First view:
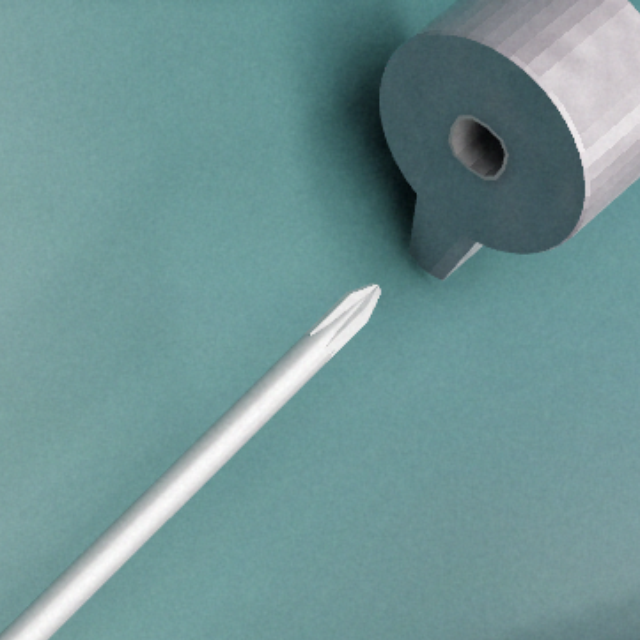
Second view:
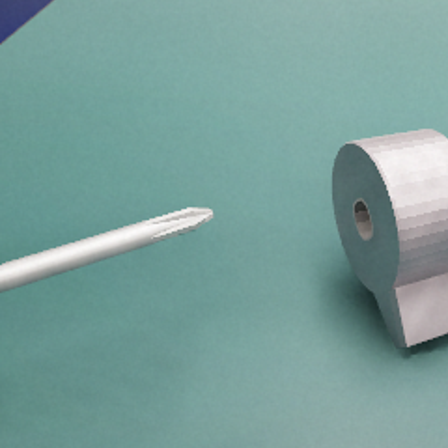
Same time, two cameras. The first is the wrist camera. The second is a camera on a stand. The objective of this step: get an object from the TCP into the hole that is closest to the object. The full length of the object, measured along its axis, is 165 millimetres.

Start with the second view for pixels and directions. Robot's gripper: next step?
Swing the object's back end 6° up in the image and 3° farther from the camera, pivoting on its leading end. Move the object 7.4 mm down in the image and 6.3 mm farther from the camera. Then push it straight in.
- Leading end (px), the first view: (376, 287)
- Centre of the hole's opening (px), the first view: (477, 147)
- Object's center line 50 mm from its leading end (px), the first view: (85, 575)
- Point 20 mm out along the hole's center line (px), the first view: (376, 232)
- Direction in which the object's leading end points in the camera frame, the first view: [0.70, -0.68, 0.23]
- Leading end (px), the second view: (211, 213)
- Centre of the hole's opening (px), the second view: (362, 219)
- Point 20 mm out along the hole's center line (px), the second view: (269, 241)
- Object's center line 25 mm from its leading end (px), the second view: (56, 261)
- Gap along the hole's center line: 30.4 mm
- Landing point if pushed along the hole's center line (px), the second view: (366, 182)
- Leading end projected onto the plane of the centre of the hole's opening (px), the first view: (536, 151)
